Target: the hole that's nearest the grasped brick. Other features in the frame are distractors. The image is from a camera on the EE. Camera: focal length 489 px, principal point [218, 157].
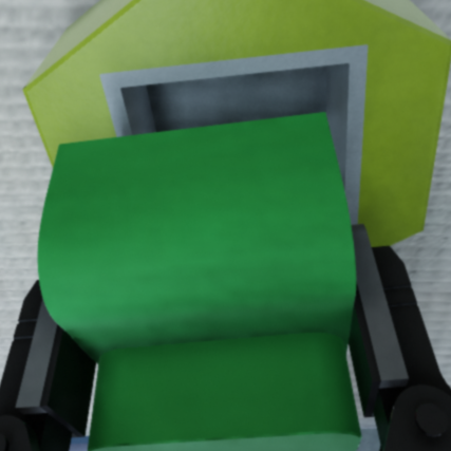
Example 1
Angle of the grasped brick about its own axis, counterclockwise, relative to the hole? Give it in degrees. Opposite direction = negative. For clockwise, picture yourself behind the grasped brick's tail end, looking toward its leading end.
2
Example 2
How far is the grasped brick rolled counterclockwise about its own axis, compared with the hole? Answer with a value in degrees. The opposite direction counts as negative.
2
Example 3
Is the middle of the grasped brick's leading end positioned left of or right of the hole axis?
left
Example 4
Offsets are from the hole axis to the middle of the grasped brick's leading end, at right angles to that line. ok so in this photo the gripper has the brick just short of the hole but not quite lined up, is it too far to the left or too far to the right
too far to the left
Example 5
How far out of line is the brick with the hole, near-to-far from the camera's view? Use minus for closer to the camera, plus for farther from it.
-3.9 mm
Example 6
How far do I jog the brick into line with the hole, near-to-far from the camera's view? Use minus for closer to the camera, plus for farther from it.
+3.9 mm
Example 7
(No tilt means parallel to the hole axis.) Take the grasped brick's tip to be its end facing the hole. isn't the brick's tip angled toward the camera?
yes
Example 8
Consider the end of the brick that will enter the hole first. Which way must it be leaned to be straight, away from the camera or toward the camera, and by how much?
Away from the camera, 15°
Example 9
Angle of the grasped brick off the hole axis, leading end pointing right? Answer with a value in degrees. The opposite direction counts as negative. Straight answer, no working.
-1
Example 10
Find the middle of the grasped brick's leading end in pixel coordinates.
[210, 205]
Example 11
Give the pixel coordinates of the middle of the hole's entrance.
[243, 168]
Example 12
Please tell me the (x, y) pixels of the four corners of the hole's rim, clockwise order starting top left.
[119, 87], [349, 62], [343, 233], [161, 249]
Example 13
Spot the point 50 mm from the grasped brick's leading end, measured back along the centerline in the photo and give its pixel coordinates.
[214, 399]
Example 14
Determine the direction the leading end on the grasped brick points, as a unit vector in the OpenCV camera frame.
[-0.03, -0.76, 0.65]
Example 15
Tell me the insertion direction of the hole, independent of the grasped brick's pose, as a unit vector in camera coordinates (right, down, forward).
[0.00, -0.57, 0.82]
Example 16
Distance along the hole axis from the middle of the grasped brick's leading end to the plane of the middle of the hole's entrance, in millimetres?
22.6 mm
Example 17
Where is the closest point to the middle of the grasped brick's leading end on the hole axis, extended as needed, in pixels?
[246, 215]
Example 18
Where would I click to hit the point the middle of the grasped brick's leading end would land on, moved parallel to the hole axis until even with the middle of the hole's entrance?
[211, 159]
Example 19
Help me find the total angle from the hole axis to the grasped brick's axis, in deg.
15 degrees
